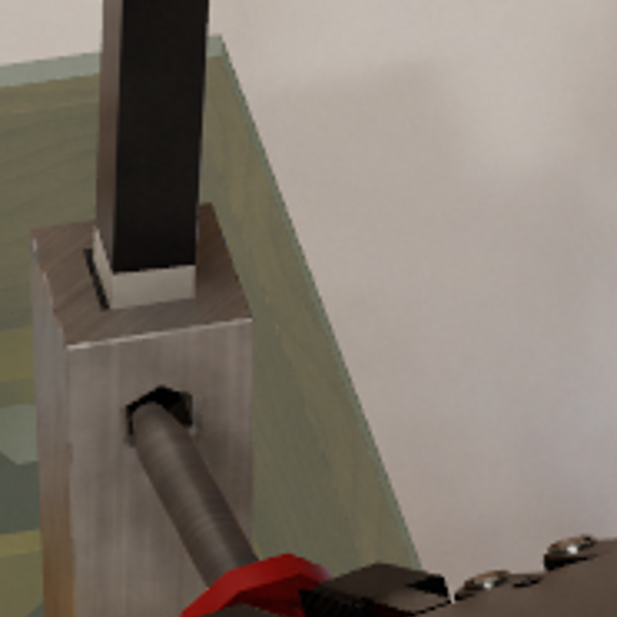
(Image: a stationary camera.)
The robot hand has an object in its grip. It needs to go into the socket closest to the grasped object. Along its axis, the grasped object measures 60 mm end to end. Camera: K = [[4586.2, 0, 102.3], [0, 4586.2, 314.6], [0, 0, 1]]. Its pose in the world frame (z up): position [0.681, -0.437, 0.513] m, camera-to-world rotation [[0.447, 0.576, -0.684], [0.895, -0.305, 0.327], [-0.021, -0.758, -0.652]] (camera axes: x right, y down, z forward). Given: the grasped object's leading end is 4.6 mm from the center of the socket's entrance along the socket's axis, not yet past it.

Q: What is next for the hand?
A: Tilt the object's tail end 8° to the left and 12° toward the viewer, pivoting on its leading end. Move the object 1.3 mm to the right and 6.1 mm away from the viewer. Then slide it straight in.

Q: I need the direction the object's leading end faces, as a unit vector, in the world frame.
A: [-0.98, 0.06, 0.17]

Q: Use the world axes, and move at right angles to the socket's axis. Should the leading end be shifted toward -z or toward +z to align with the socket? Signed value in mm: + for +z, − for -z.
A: -5.7

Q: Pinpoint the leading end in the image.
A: [145, 411]

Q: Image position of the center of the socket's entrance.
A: [161, 419]

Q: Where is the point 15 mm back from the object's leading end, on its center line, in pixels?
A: [203, 519]

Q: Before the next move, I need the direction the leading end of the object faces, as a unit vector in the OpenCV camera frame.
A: [-0.38, -0.72, 0.58]

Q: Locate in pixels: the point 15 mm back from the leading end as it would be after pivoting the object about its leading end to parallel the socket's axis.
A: [176, 508]

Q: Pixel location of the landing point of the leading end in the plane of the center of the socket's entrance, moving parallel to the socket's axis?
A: [136, 382]

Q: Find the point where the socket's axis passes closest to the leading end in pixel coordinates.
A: [170, 448]

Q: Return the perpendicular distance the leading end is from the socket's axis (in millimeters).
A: 6.2 mm

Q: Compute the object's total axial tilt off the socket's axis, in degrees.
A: 15°
